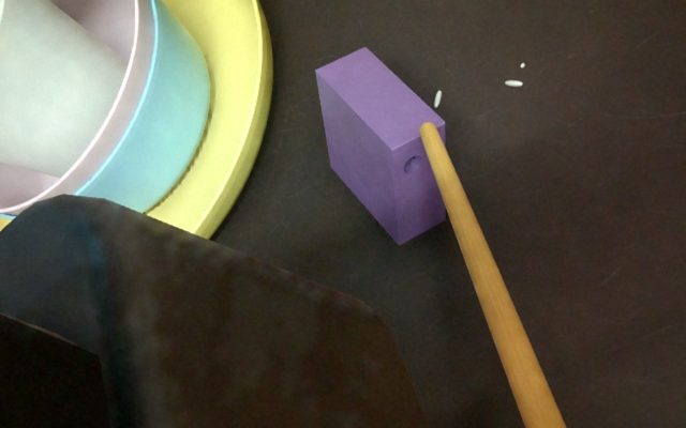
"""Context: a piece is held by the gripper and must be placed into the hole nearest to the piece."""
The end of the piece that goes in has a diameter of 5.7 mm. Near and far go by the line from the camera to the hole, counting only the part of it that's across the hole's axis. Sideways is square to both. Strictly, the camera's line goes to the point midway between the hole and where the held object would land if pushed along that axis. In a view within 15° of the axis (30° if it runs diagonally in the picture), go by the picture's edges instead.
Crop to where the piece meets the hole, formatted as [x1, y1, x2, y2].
[350, 50, 500, 200]
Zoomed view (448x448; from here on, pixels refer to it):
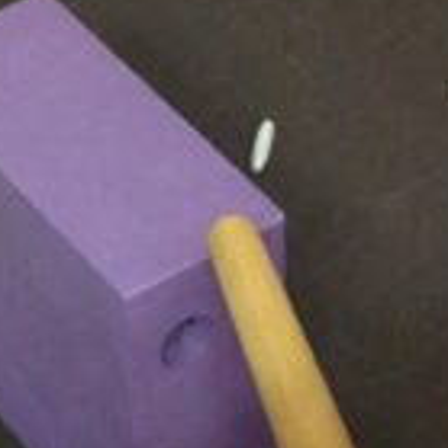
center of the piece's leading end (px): (229, 232)
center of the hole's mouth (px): (186, 341)
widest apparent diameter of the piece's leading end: 52 px
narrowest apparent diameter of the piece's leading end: 41 px
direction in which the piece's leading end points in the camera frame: [-0.14, -0.64, 0.76]
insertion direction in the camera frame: [-0.52, -0.62, 0.59]
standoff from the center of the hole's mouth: 1.2 mm
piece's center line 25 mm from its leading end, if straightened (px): (386, 383)
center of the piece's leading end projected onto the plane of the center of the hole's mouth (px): (222, 225)
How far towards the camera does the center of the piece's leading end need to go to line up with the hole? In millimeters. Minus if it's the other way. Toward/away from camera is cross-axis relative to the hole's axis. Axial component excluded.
-9.9
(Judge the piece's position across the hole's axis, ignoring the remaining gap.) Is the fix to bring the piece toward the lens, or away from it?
Away from the lens, 9.9 mm.
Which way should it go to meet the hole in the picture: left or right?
Left
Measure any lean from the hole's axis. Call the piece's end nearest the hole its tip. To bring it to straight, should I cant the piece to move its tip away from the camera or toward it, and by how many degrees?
Tip toward the camera, 19°
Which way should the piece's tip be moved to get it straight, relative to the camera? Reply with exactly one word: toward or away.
toward
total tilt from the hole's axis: 24°
